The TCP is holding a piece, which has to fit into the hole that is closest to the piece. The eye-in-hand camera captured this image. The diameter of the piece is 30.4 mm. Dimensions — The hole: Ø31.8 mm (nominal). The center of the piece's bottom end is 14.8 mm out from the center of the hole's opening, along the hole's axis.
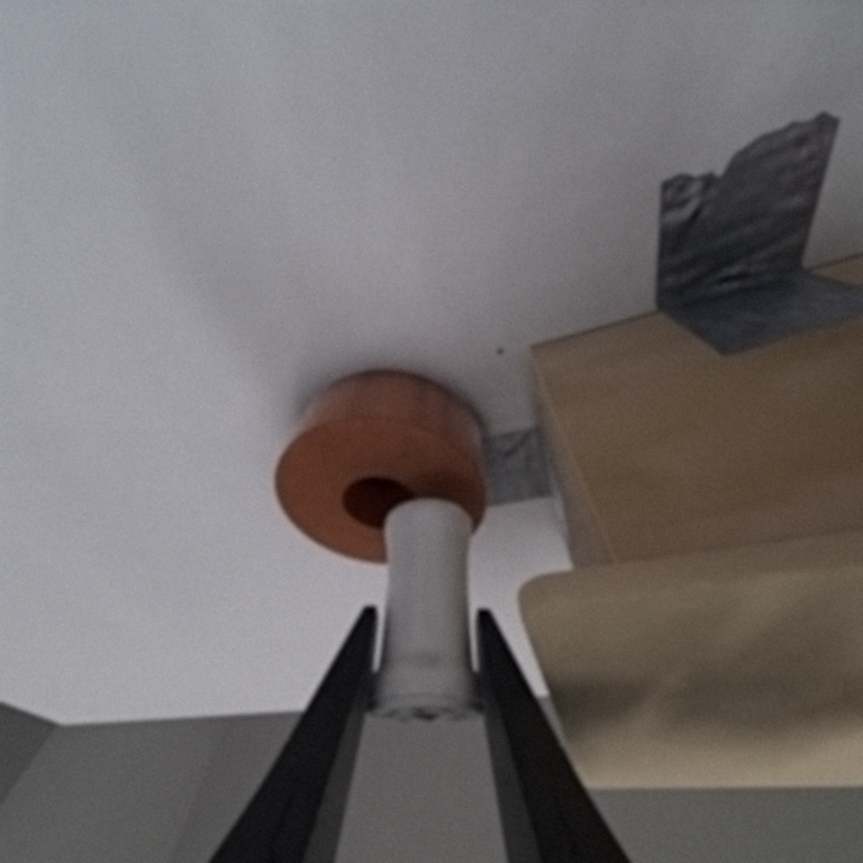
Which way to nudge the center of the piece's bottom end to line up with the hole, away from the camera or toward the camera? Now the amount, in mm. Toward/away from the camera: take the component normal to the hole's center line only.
away, 11.3 mm

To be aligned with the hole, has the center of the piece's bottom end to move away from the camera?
yes

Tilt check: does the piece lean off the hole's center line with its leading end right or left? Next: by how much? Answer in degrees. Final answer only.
left, 3 degrees

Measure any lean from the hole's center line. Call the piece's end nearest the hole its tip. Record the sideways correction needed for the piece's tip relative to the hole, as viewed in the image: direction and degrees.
Right, 3°

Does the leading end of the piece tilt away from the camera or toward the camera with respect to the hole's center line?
toward

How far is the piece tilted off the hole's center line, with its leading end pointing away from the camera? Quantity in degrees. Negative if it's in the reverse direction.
-8

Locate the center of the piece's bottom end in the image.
[428, 521]

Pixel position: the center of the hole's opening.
[380, 504]

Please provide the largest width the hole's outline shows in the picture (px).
78 px

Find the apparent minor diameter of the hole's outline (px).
52 px

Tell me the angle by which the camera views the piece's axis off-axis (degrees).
59 degrees

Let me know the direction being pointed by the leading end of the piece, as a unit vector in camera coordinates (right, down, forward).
[0.01, -0.71, 0.71]

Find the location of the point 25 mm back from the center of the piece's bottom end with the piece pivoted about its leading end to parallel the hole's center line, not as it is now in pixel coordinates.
[424, 586]

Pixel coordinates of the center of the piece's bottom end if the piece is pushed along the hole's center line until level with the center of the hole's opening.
[430, 491]
